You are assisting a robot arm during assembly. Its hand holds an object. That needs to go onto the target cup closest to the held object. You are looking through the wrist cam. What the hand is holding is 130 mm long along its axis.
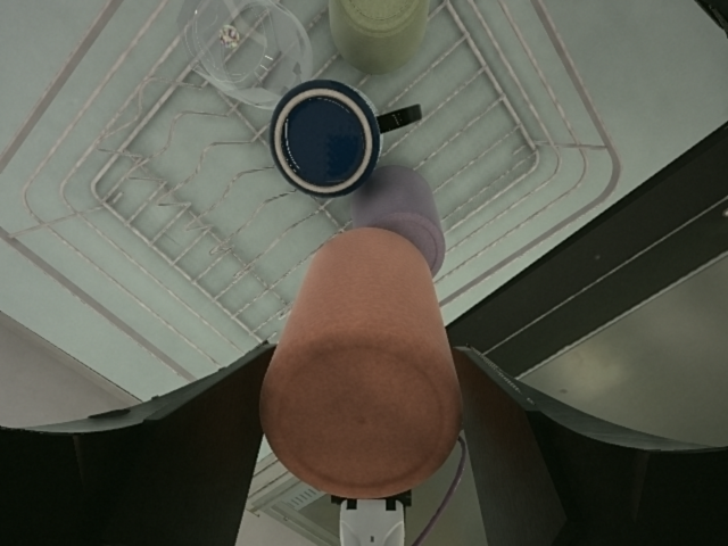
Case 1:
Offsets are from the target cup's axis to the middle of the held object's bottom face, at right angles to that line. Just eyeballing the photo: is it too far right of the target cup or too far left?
It's too far left.
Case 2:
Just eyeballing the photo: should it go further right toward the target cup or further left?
It should go further right.
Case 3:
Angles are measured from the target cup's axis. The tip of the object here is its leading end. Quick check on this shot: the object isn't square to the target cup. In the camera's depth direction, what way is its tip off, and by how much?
Away from the camera, 9°
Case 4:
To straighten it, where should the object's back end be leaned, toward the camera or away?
It should be leaned away from the camera.
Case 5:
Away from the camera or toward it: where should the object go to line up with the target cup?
Toward it
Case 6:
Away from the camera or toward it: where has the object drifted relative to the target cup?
Away from it
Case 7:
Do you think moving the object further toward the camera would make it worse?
No
